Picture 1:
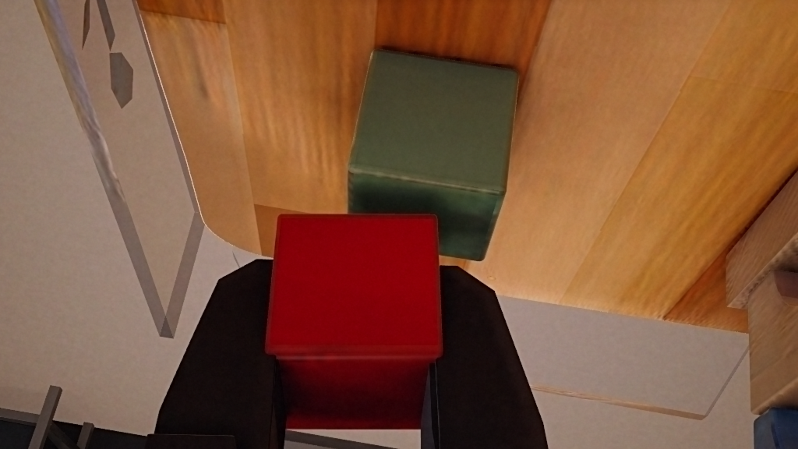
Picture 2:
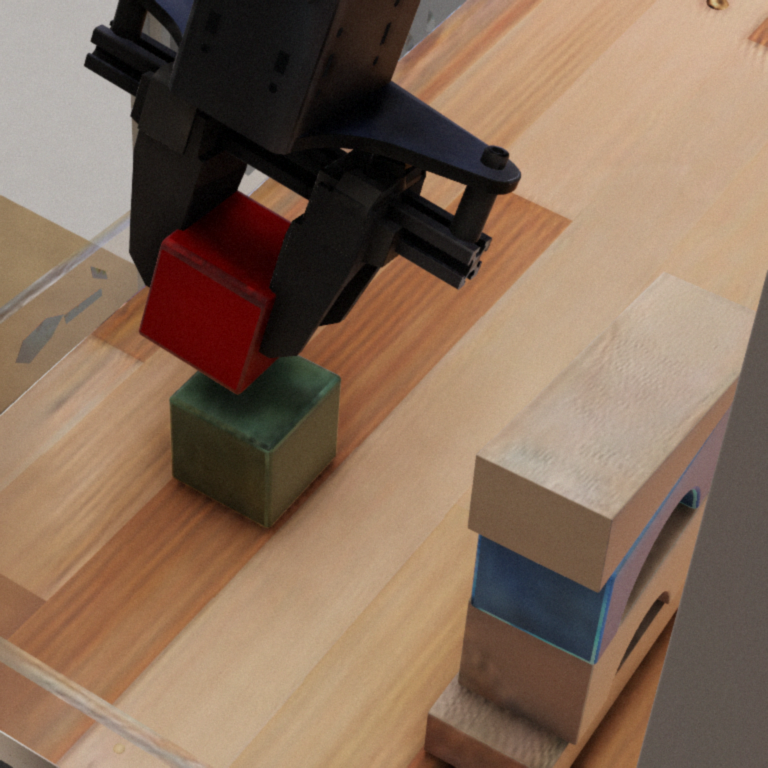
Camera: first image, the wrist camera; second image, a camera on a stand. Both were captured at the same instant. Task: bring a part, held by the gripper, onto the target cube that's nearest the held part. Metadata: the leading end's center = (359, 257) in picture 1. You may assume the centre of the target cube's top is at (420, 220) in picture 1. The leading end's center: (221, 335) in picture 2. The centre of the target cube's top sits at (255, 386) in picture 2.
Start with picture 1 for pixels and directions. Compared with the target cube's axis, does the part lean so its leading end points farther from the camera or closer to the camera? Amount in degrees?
Farther, 9°

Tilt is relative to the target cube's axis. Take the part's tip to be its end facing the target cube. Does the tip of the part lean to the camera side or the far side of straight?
It leans to the far side, by 9°.

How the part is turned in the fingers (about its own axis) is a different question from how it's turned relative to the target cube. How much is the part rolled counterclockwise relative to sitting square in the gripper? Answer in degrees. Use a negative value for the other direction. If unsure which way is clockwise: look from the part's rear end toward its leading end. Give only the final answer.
1

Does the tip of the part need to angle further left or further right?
Further right

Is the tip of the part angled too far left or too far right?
Too far left

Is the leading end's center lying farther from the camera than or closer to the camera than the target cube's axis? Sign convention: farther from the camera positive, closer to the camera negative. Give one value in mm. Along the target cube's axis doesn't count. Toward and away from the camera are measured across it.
0

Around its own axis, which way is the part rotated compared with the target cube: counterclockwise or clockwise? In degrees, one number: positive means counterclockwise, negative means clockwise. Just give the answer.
2

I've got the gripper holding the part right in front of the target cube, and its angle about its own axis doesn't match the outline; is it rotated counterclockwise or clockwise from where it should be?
It's rotated 2° counterclockwise from where it should be.

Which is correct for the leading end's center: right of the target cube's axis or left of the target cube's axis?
Left
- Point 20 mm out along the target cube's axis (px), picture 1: (405, 313)
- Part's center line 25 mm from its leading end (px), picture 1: (356, 376)
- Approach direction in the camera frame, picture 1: [0.15, -0.87, 0.47]
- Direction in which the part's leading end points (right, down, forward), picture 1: [-0.01, -0.81, 0.59]
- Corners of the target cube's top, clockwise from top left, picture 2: (166, 397), (242, 323), (344, 375), (270, 452)
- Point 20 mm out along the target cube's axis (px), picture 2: (257, 325)
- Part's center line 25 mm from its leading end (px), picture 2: (244, 256)
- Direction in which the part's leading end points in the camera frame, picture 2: [-0.27, 0.71, 0.66]
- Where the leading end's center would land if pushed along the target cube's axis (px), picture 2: (221, 366)
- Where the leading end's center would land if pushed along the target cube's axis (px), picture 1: (368, 210)

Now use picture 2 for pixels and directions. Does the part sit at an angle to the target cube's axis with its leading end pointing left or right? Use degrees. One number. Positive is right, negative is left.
-12

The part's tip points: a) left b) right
a
